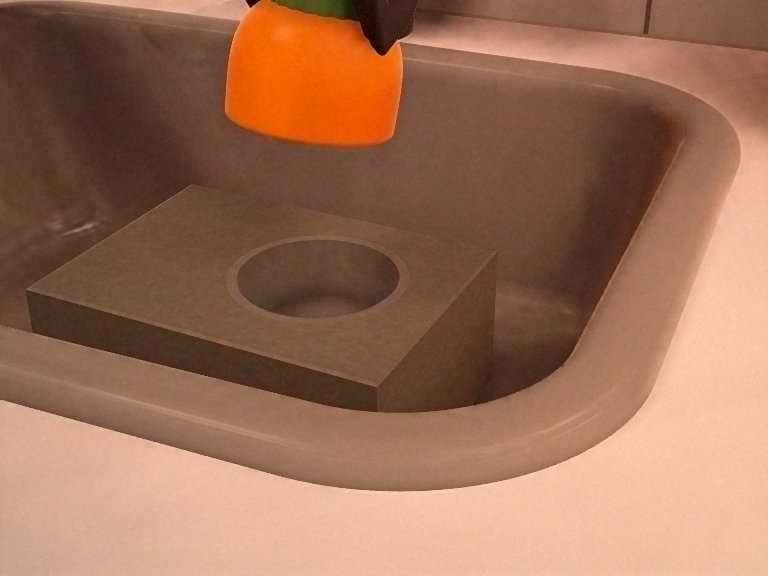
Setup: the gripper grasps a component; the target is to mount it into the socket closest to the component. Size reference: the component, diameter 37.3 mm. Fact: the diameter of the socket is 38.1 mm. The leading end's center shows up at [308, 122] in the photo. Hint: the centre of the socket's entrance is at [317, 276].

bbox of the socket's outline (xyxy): [236, 239, 399, 317]
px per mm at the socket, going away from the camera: 2.0
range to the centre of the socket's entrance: 26.4 cm
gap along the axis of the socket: 38 mm
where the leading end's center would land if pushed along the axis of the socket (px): [313, 275]
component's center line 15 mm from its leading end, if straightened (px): [306, 54]
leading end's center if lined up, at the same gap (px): [313, 122]
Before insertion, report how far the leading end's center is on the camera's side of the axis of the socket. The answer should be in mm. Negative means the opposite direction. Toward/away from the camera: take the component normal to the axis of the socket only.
0
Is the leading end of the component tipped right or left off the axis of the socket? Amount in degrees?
9° left
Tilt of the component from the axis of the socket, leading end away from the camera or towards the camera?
towards
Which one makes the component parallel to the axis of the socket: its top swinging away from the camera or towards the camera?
towards
